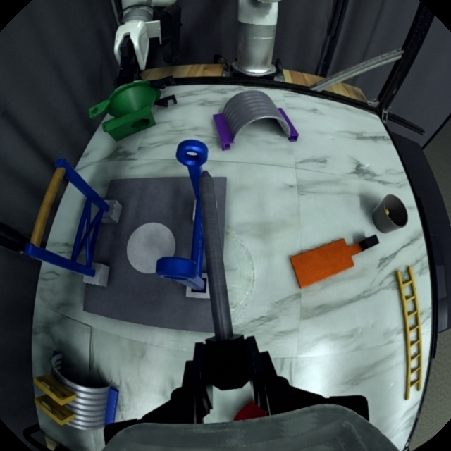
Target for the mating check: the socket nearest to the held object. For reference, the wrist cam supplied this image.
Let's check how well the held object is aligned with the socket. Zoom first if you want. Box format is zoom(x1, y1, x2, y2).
zoom(150, 140, 250, 240)
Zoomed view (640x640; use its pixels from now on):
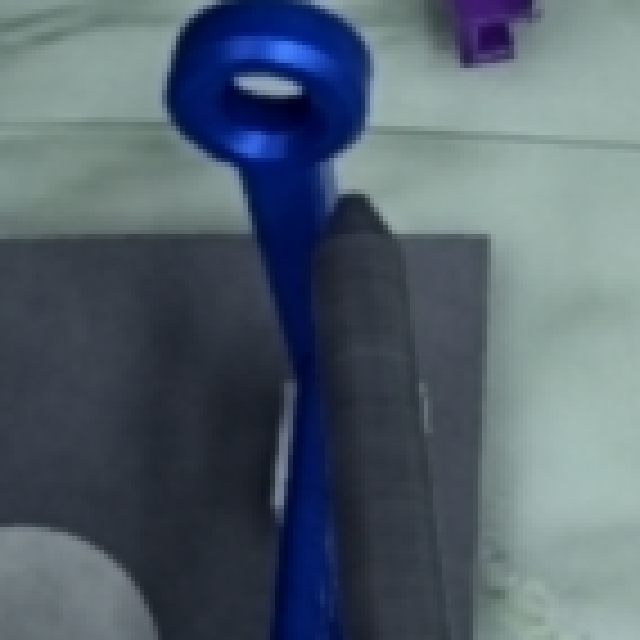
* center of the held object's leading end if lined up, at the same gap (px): (249, 200)
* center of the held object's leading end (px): (351, 200)
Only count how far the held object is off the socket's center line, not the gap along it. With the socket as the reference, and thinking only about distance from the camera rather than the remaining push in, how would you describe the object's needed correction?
Further from the camera
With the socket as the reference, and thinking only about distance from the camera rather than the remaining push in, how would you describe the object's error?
Closer to the camera than the target
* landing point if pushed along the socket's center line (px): (361, 117)
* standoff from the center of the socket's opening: 14.1 mm
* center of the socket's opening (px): (263, 118)
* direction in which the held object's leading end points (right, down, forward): [-0.13, -0.93, 0.35]
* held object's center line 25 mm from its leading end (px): (368, 369)
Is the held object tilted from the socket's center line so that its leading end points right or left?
left
